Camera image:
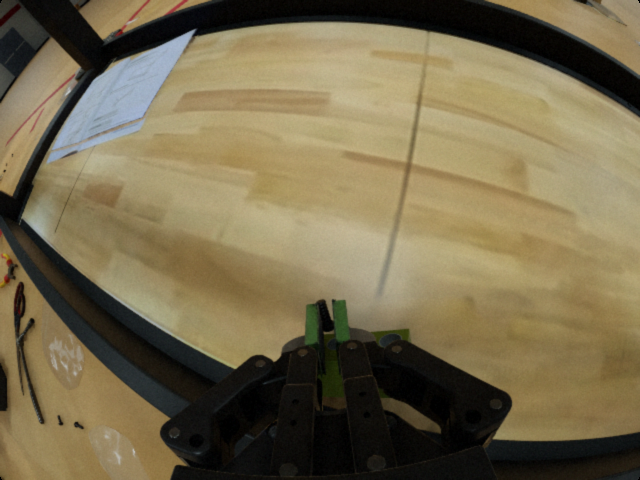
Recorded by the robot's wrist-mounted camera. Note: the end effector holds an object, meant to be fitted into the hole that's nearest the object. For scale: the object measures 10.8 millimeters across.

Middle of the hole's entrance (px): (337, 343)
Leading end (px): (329, 329)
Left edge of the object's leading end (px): (321, 332)
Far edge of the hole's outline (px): (335, 337)
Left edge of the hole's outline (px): (327, 346)
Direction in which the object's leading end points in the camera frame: [0.28, 0.95, 0.14]
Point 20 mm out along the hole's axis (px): (329, 316)
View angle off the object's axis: 63°
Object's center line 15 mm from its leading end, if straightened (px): (322, 308)
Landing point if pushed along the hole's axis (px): (334, 343)
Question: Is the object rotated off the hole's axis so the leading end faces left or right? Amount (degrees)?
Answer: 0°
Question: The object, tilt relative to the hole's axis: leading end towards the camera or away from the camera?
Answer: Towards
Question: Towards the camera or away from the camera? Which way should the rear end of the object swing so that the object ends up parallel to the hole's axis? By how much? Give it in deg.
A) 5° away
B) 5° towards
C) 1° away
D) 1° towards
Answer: B
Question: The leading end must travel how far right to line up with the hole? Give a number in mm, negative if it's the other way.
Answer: 2.1
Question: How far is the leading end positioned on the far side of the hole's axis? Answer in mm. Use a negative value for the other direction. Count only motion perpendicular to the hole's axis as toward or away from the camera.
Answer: 0.5
